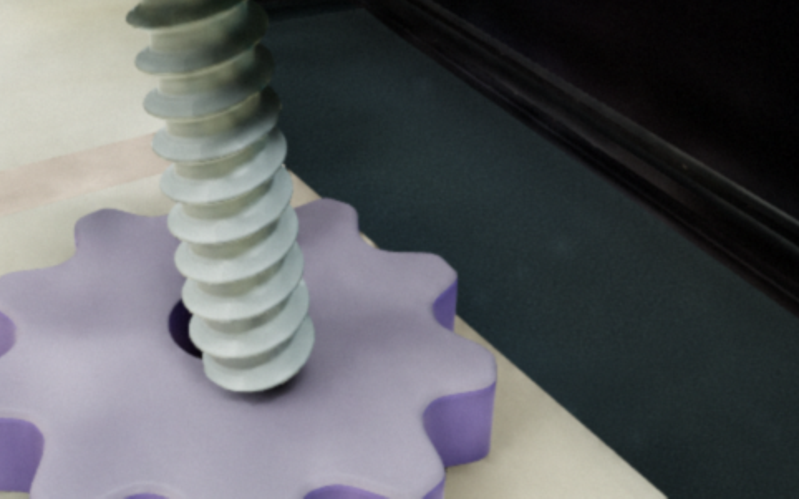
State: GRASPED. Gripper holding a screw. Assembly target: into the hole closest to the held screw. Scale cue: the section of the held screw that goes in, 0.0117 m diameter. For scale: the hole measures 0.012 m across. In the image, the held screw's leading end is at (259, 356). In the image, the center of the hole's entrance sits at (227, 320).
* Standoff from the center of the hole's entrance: 1 mm
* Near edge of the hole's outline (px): (226, 361)
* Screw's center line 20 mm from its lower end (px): (227, 174)
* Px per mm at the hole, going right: 9.8
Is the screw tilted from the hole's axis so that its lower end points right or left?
Right
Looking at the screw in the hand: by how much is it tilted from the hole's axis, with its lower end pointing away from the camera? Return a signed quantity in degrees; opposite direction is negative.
1
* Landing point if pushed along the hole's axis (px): (259, 367)
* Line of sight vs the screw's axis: 49 degrees
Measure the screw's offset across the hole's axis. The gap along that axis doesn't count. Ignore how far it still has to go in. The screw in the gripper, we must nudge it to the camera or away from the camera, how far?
Away from the camera, 7 mm.
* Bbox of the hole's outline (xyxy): [169, 283, 286, 361]
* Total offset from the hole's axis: 7 mm
